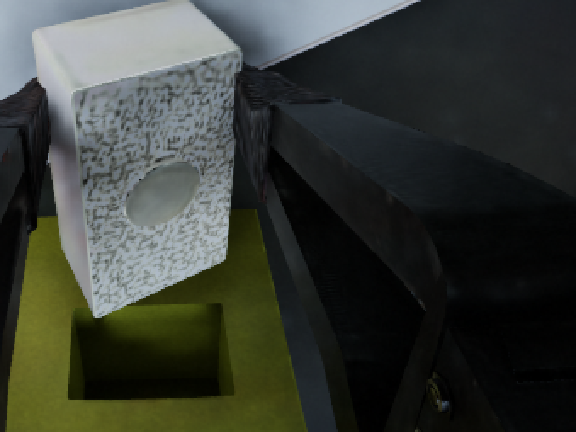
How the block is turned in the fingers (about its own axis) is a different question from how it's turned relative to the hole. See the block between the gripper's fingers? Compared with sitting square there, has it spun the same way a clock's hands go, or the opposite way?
It has spun the opposite way to a clock's hands, by 22°.
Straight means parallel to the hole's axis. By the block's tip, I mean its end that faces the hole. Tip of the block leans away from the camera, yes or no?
Yes
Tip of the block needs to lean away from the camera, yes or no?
No
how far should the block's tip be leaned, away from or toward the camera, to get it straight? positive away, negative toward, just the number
-2°
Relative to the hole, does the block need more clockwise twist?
Yes.
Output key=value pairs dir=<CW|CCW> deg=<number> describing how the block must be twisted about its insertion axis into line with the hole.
dir=CW deg=25
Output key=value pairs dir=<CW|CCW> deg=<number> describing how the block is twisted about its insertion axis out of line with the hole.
dir=CCW deg=25
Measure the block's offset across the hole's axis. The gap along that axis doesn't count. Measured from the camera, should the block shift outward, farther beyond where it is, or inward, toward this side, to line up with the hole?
Inward
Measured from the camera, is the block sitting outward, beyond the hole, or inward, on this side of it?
Outward
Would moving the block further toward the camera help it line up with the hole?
Yes
